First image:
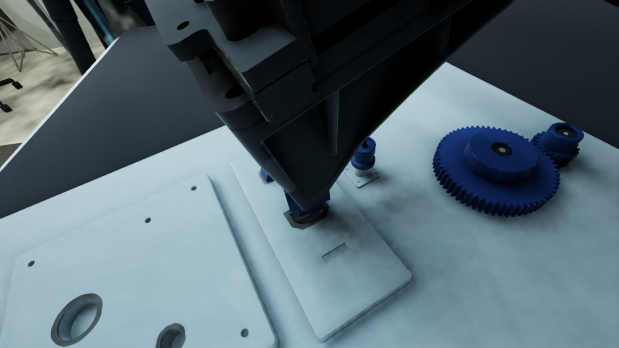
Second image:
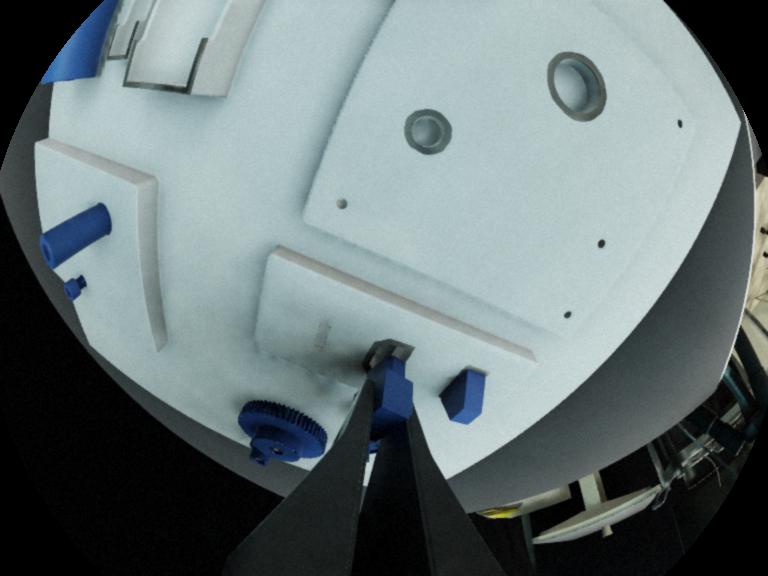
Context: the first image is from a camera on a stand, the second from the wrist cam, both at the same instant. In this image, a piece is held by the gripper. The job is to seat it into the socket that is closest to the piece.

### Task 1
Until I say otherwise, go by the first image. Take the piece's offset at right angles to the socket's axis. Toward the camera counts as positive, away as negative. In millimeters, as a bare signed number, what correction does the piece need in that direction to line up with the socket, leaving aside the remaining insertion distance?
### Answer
1.4

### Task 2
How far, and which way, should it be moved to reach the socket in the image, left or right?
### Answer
1.3 mm left

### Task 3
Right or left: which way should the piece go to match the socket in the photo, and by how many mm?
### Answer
Left, 1.3 mm
